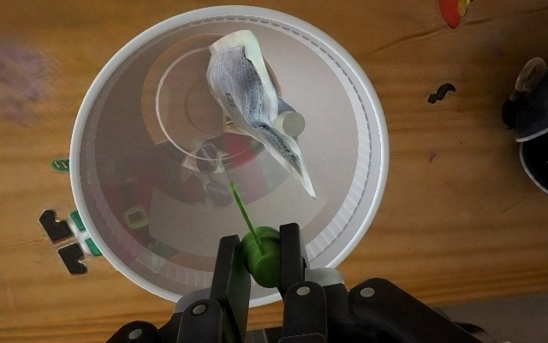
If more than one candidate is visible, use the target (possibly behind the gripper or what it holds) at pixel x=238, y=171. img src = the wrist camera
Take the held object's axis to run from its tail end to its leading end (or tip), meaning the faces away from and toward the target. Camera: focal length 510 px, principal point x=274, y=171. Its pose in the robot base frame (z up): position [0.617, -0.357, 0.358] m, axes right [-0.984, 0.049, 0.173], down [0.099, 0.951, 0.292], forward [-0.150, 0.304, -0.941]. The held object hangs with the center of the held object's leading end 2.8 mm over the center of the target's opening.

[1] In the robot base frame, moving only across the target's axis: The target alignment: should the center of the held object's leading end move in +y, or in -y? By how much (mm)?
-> -y, 30.3 mm
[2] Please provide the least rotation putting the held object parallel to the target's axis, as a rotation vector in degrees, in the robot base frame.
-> [-1, 0, 0]
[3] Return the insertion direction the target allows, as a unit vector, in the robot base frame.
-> [0.00, 0.00, -1.00]
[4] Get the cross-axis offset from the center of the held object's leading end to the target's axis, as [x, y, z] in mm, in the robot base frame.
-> [7.0, -30.3, 0.0]
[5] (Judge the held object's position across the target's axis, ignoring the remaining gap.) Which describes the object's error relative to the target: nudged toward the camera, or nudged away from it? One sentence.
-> It's nudged away from the camera.
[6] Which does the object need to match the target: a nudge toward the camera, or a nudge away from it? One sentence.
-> It needs a nudge toward the camera.
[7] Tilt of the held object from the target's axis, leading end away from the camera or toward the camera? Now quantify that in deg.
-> Away, 1°
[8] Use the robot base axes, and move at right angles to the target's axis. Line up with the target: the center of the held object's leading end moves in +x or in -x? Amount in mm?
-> +x, 7.0 mm
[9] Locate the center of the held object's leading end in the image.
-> x=262, y=247
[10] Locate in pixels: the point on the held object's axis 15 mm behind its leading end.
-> x=268, y=265
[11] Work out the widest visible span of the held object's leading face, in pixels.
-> 47 px
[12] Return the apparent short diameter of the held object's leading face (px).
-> 43 px
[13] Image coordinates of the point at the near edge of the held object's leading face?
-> x=255, y=227
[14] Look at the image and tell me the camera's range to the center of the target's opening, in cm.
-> 18.8 cm
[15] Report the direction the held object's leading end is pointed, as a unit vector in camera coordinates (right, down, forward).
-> [-0.16, -0.27, 0.95]
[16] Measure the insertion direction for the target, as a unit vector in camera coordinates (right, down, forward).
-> [-0.17, -0.29, 0.94]
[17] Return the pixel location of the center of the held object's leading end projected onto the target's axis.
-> x=239, y=174
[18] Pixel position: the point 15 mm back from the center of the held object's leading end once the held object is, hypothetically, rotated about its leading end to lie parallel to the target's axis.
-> x=269, y=266
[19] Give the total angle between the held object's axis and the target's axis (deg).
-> 1°
